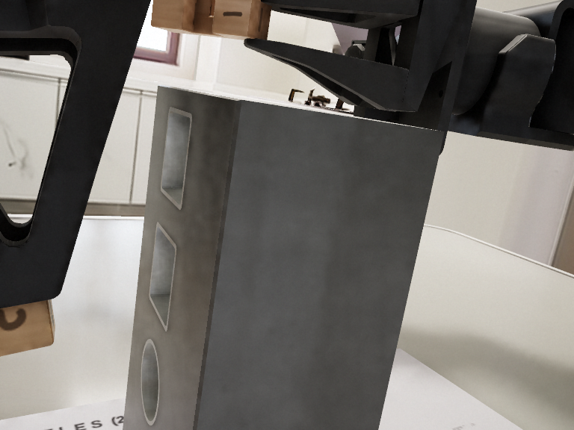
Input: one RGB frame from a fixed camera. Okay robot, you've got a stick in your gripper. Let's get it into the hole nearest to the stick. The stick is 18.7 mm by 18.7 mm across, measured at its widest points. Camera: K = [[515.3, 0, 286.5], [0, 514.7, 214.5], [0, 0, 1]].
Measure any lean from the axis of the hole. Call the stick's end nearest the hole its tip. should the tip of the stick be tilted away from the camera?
yes
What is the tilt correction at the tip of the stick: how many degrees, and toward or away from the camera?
5.3° away from the camera
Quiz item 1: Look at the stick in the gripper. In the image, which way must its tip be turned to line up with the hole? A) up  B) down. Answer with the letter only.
B
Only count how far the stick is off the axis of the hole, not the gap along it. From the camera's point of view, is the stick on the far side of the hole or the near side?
The far side
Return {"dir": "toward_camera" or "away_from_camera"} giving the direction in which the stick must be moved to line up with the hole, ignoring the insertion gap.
{"dir": "toward_camera"}
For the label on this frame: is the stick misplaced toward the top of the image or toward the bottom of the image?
Bottom
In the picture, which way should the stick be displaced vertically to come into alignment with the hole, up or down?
Up
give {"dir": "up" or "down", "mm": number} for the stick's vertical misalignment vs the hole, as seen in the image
{"dir": "down", "mm": 6.6}
